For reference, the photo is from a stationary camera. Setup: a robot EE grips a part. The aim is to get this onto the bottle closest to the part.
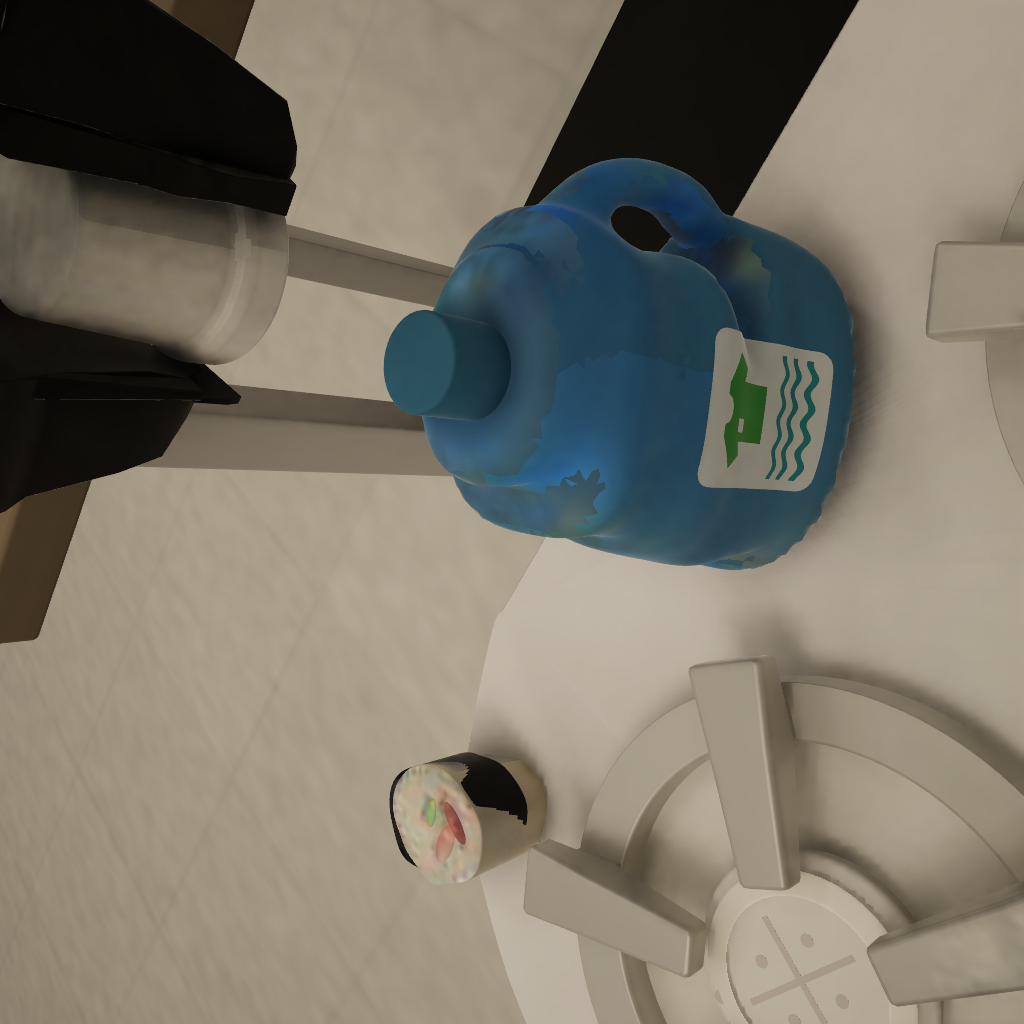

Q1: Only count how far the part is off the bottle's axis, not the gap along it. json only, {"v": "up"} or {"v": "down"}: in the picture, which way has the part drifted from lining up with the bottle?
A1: {"v": "up"}
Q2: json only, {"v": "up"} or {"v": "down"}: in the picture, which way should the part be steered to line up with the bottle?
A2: {"v": "down"}
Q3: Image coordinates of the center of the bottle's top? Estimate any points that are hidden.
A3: [416, 362]
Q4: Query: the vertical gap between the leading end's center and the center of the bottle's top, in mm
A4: 32.9
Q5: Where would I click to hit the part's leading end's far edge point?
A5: [161, 252]
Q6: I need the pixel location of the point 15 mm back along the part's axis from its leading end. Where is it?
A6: [107, 238]
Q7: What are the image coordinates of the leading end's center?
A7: [221, 261]
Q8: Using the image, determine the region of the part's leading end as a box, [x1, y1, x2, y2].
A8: [160, 154, 292, 365]
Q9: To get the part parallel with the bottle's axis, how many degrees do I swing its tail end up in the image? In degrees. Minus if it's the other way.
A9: +1
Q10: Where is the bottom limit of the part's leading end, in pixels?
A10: [210, 364]
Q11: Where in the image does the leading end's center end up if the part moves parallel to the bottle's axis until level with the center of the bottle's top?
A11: [420, 303]
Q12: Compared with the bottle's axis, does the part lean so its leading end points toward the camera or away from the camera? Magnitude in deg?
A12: 6 deg away
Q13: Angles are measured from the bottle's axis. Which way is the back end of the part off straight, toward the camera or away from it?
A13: Toward the camera, by 6°.
